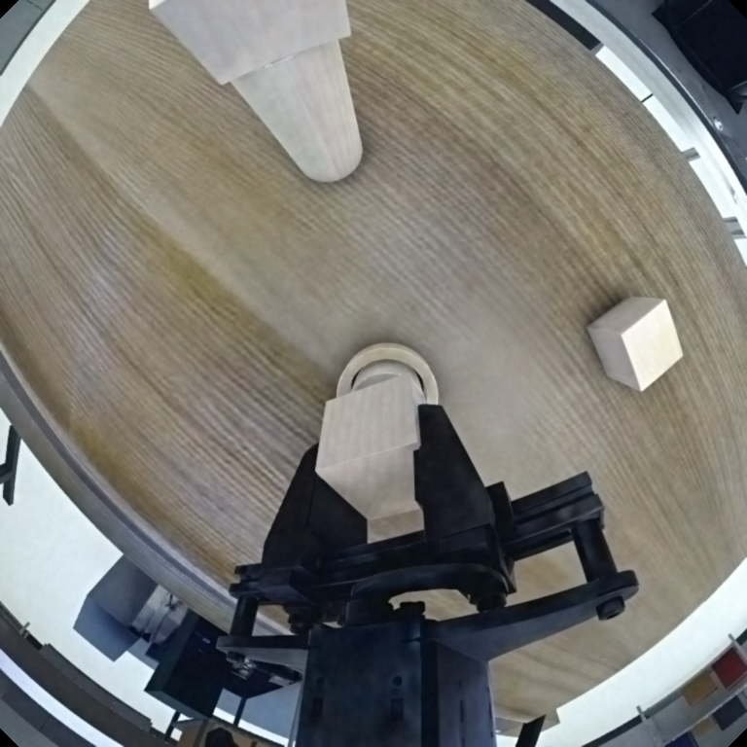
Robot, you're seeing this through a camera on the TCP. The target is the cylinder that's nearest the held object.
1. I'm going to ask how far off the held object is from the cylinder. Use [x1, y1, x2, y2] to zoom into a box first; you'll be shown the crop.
[290, 310, 520, 540]
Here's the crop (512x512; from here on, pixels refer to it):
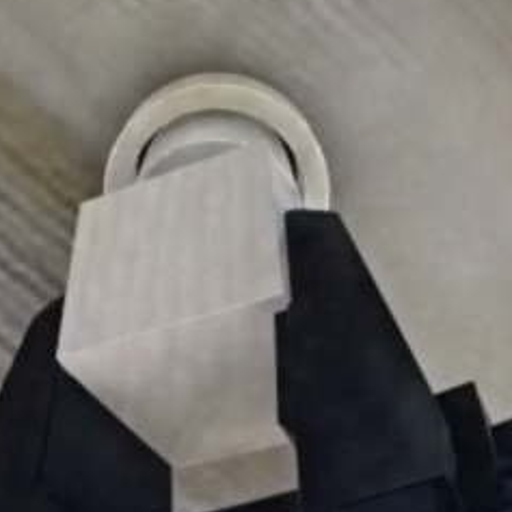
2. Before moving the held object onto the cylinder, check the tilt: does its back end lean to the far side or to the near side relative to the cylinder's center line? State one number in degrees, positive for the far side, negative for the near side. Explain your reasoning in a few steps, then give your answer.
If it were straight, the held object would be seen about 20° from end-on
It's seen about 43° from end-on
Its back end leans 43 - 20 = 23° to the far side, so its leading end points to the near side
=> +23
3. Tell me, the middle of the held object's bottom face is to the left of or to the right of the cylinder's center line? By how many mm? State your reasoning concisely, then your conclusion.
Leading end at (209, 240), cylinder at (214, 225)
Gap along the axis ≈ 8.5 mm
Pushed straight on, it lands at (210, 222)
Its miss has a component of 4.4 px left
Scale that way ≈ 6.13 px/mm
Offset = 4.4 / 6.13 = 0.7 mm
=> 0.7 mm left
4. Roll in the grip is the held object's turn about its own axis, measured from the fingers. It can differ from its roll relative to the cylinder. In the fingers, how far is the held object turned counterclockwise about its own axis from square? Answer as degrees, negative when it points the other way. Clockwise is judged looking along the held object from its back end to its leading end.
-5
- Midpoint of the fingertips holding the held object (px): (217, 301)
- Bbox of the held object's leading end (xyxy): [79, 136, 329, 324]
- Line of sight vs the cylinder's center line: 19°
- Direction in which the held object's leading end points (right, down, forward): [0.01, -0.58, 0.81]
